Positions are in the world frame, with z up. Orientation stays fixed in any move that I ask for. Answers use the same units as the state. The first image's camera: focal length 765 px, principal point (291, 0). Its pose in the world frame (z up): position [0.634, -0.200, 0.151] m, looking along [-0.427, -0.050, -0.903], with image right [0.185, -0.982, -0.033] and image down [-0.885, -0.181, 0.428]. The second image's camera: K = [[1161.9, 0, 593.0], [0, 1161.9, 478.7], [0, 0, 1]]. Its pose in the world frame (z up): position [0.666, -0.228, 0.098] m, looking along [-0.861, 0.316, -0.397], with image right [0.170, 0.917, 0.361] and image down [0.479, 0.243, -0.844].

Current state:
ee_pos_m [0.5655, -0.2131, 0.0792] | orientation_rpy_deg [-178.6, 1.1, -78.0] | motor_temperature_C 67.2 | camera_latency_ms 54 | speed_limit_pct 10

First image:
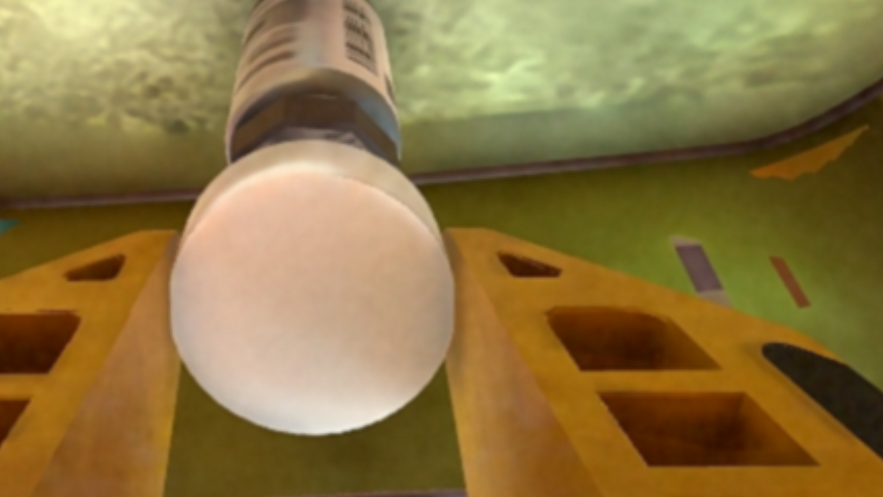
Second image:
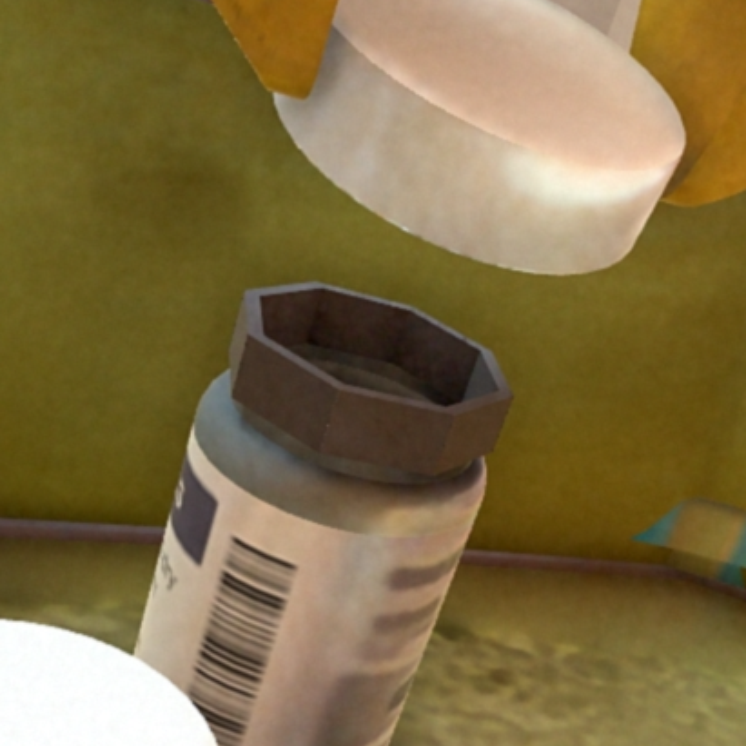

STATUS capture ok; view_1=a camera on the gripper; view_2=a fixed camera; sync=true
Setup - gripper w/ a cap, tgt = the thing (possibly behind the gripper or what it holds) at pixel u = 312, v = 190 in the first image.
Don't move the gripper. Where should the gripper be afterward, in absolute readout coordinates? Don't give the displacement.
[0.5655, -0.2131, 0.0792]
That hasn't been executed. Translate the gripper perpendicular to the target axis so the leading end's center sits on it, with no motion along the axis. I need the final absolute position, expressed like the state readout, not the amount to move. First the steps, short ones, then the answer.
Now at [0.5655, -0.2131, 0.0792]
Move by [-0.0056, -0.0011, 0.0000]
x: 0.5655 - 0.0056 = 0.5599
y: -0.2131 - 0.0011 = -0.2142
z: 0.0792 + 0.0000 = 0.0792
Answer: [0.5599, -0.2142, 0.0792]
